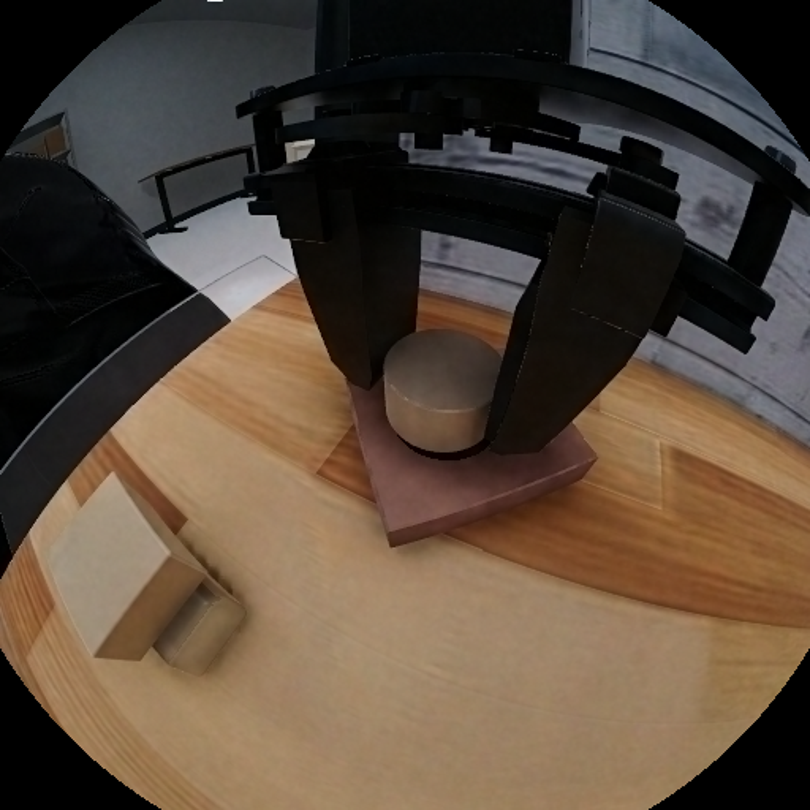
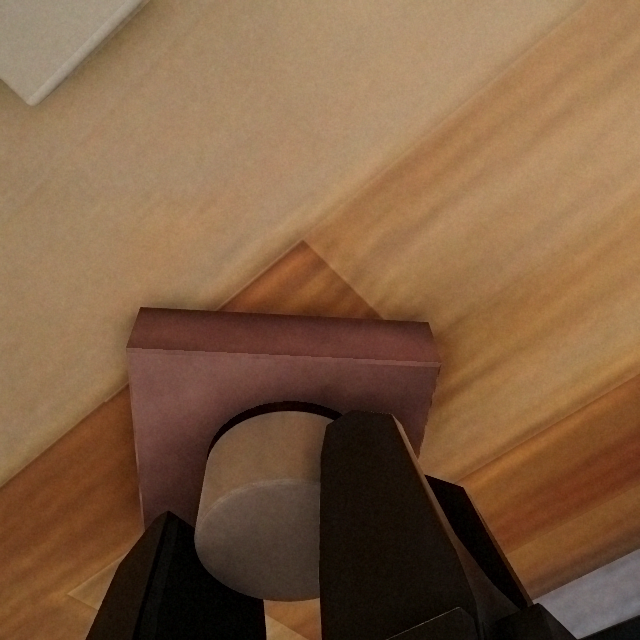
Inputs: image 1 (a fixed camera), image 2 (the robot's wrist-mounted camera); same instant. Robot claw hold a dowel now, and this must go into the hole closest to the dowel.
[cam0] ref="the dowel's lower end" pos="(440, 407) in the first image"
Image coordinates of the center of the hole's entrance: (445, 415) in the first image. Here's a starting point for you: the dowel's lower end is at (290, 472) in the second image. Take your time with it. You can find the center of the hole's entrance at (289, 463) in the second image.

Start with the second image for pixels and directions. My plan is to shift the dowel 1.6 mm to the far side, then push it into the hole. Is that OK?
Yes. It's already straight, so go ahead.
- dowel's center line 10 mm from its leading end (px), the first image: (444, 378)
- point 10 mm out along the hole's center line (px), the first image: (449, 387)
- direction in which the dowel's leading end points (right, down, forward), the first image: [0.00, 0.66, 0.75]
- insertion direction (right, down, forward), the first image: [0.00, 0.68, 0.74]
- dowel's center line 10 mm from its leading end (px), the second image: (288, 521)
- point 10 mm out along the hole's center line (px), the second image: (289, 511)
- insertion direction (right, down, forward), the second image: [-0.04, -0.55, 0.83]
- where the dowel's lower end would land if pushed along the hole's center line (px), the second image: (290, 457)
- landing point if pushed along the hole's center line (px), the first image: (439, 416)
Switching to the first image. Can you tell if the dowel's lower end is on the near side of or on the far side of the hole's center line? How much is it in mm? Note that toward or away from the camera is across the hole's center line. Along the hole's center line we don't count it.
near side, 0.8 mm
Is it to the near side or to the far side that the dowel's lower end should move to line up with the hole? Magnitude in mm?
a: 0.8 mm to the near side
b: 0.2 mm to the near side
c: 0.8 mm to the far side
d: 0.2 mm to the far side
c
